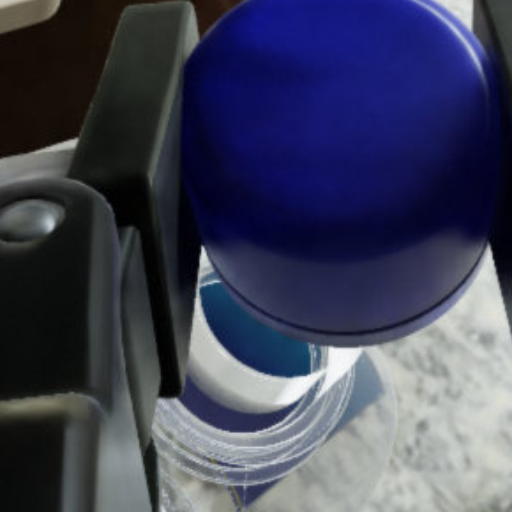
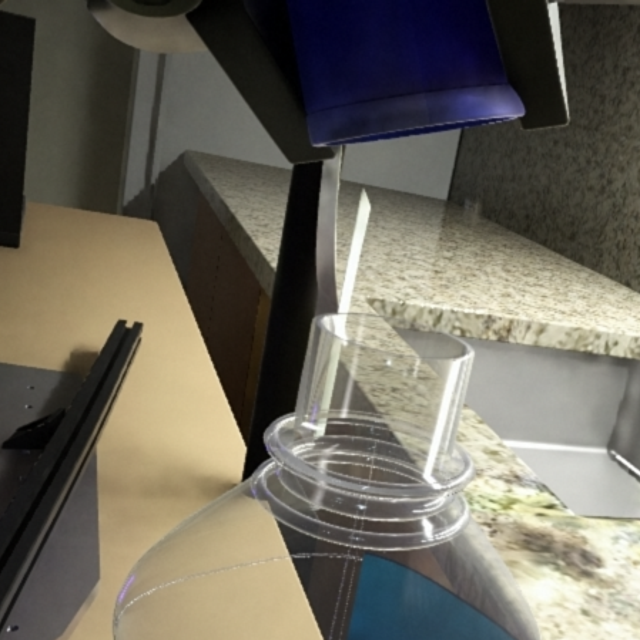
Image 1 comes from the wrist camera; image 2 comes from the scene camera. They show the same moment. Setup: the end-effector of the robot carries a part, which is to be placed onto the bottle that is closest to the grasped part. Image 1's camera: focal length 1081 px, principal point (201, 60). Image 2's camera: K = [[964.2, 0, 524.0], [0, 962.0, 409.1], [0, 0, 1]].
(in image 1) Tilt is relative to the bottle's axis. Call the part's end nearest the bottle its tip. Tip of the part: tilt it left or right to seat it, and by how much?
Left by 21°
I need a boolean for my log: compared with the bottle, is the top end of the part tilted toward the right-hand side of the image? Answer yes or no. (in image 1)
no
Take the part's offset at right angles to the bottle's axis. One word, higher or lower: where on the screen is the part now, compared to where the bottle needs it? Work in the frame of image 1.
lower
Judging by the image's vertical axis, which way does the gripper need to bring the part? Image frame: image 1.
Up
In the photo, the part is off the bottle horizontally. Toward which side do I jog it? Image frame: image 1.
The right side
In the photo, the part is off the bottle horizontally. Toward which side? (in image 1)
The left side
